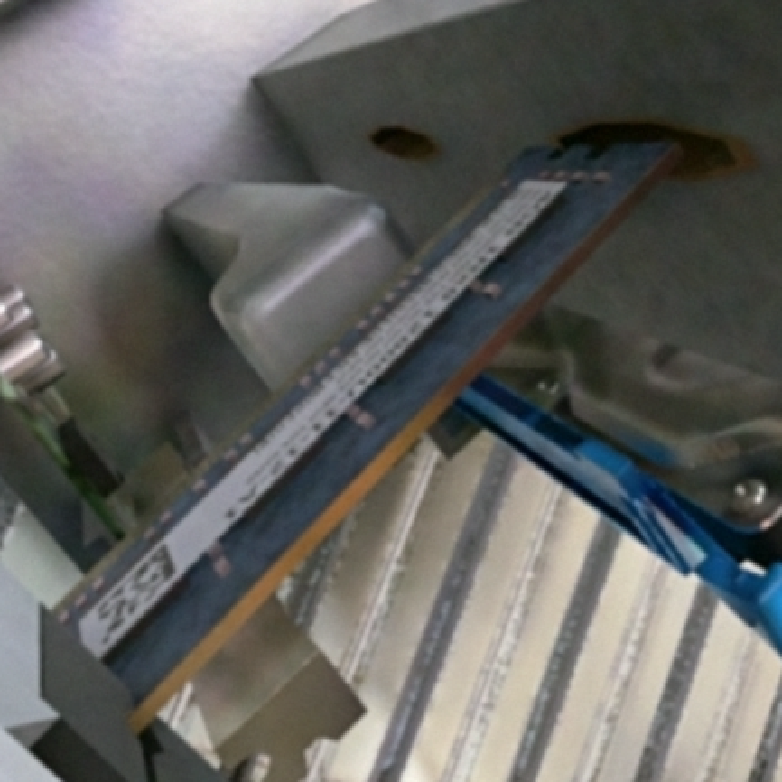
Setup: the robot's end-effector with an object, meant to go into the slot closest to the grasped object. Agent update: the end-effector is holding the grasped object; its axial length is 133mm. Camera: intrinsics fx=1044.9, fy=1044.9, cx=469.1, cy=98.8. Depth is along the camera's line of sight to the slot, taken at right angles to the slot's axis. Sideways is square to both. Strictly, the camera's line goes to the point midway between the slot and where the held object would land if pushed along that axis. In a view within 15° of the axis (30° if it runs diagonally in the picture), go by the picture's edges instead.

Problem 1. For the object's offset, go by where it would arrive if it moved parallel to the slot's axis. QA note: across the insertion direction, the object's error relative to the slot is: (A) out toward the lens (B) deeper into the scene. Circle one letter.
A
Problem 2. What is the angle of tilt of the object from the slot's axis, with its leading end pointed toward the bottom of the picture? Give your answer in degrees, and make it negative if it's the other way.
-5
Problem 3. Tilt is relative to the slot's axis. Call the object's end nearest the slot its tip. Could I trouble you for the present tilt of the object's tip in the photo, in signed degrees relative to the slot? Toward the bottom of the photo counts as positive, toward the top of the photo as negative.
-5°
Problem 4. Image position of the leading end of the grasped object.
(595, 149)
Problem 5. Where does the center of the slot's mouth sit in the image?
(634, 148)
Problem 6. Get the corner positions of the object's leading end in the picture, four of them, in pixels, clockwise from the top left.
(525, 146), (678, 141), (686, 153), (532, 155)
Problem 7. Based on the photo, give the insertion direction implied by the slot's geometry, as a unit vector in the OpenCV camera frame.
[0.76, -0.57, 0.31]
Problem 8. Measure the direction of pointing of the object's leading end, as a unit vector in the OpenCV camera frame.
[0.69, -0.64, 0.34]
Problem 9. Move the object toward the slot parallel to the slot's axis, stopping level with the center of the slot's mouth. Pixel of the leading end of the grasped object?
(626, 124)
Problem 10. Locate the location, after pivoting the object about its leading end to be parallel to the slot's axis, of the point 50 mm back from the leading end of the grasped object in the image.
(173, 495)
